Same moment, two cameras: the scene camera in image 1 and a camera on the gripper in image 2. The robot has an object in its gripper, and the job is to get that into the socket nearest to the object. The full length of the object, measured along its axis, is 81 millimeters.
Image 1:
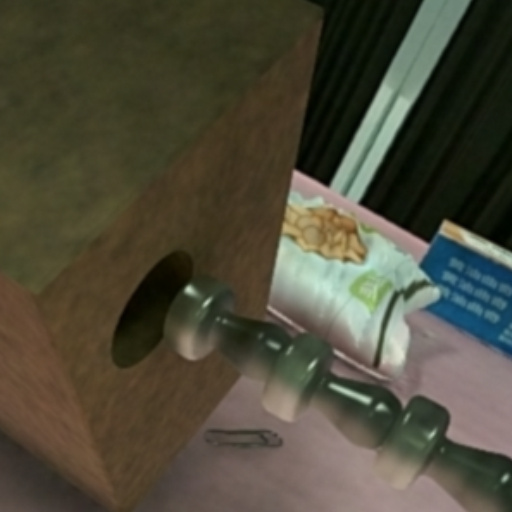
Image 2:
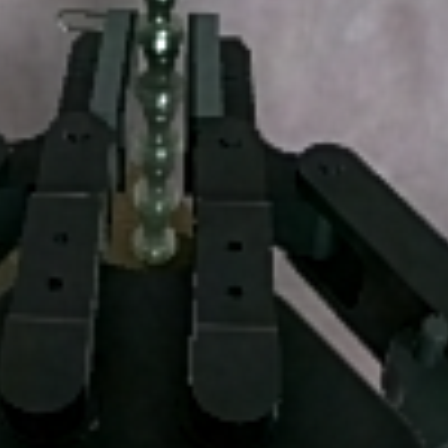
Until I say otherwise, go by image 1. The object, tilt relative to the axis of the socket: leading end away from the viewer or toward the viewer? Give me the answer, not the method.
away
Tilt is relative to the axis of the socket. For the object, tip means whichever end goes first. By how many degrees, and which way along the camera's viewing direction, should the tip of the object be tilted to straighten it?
2° toward the camera
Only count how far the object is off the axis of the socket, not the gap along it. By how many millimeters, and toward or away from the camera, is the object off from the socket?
5 mm away from the camera.
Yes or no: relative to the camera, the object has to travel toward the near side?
Yes
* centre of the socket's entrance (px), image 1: [154, 311]
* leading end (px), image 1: [184, 309]
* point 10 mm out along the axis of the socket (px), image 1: [214, 349]
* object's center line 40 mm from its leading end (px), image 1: [451, 455]
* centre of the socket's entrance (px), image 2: [174, 254]
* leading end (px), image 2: [153, 249]
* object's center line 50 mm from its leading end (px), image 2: [157, 94]
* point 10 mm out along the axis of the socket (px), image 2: [174, 225]
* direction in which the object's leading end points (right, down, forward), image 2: [-0.05, 0.86, 0.51]
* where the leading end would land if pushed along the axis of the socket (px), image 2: [153, 254]
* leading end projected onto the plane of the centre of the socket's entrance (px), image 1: [174, 303]
